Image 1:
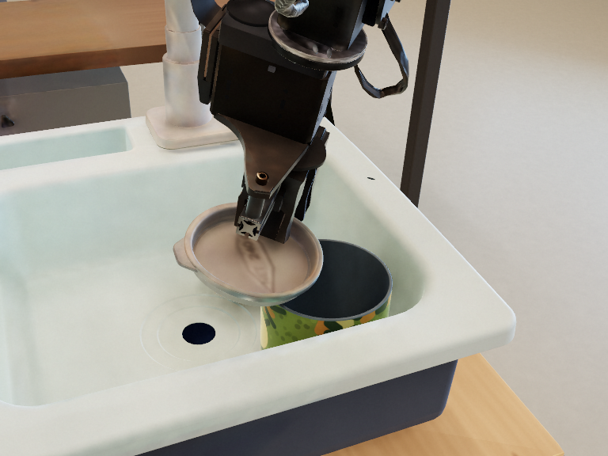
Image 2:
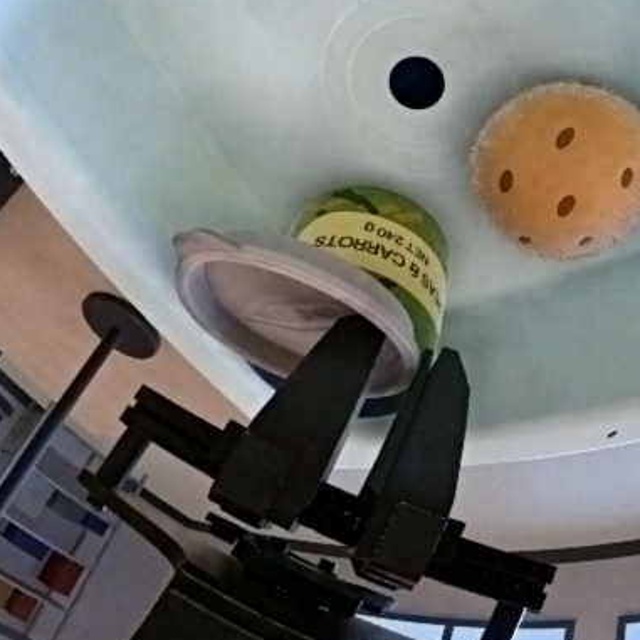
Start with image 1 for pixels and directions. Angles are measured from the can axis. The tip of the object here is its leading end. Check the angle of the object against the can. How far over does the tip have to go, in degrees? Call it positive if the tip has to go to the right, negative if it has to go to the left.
+11°

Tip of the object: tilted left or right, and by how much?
Left by 11°

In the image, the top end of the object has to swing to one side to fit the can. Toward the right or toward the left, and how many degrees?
Toward the left, 11°

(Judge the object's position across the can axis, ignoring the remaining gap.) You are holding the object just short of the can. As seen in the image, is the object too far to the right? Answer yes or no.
No

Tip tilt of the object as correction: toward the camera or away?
As correction, the tip should be tilted 6° toward the camera.
